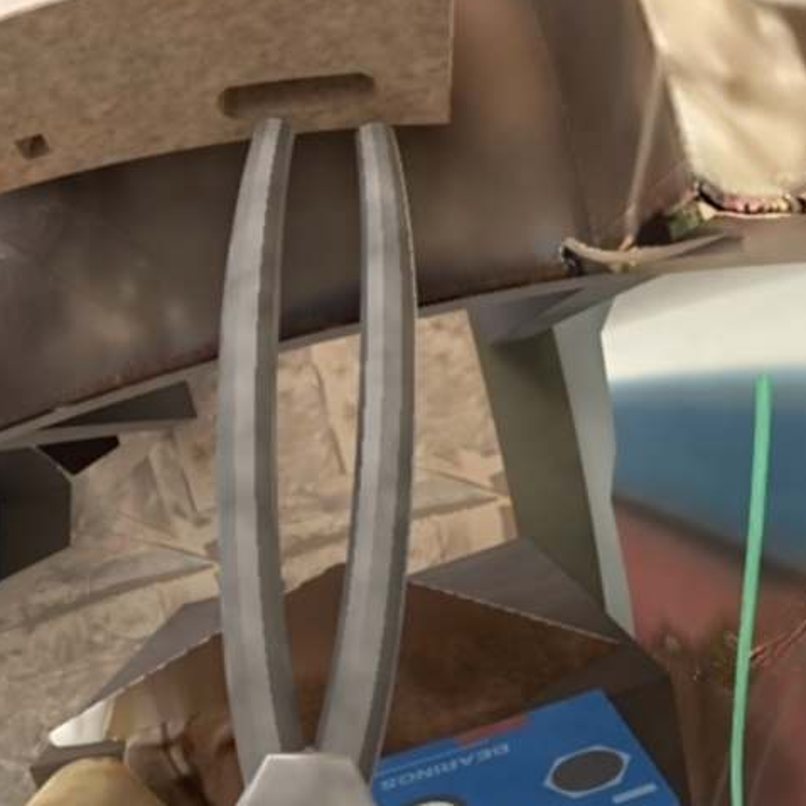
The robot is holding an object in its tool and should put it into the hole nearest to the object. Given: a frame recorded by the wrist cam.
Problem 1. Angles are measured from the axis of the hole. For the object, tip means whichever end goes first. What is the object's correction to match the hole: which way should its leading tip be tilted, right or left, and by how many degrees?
Left, 4 degrees
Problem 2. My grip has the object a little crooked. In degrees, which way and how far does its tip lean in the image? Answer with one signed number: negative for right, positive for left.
-4°
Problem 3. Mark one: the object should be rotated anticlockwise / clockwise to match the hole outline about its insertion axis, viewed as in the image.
anticlockwise
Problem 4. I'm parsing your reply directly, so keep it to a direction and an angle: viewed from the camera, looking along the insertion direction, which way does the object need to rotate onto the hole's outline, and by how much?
counterclockwise 8°
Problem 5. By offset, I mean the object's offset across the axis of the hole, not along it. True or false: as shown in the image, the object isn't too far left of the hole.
True
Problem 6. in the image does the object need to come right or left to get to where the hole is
left
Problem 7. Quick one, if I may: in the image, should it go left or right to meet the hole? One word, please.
left
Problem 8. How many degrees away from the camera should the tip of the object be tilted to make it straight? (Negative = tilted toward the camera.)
7°
